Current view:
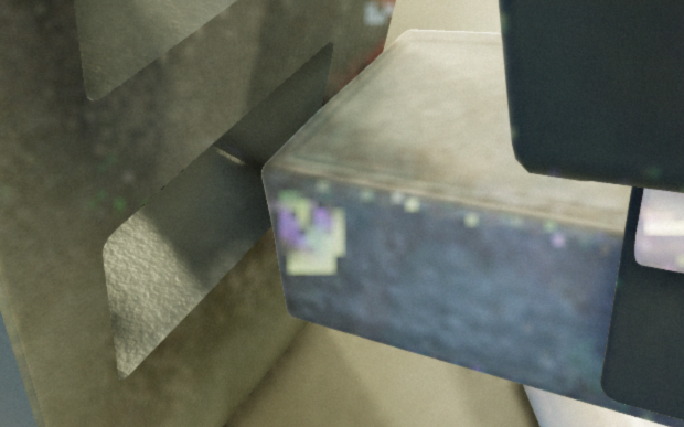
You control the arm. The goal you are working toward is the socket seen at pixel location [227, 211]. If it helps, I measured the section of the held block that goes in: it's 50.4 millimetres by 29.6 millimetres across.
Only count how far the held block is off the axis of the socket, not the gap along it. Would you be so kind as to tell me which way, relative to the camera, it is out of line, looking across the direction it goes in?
Away from the camera
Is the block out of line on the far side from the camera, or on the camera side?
On the far side from the camera, 25.9 mm.
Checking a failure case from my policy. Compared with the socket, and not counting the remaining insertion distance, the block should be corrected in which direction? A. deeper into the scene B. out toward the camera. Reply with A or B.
B
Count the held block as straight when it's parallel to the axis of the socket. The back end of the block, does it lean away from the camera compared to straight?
No
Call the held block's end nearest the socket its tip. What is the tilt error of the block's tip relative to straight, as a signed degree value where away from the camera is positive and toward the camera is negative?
+14°
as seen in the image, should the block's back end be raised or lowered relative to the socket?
it should be lowered.
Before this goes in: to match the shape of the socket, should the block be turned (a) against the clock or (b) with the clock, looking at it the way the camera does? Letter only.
a
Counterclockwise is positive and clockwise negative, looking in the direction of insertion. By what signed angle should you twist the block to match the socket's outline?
+2°
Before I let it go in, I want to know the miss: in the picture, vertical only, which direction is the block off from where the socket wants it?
Up
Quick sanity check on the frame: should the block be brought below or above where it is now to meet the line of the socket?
Below
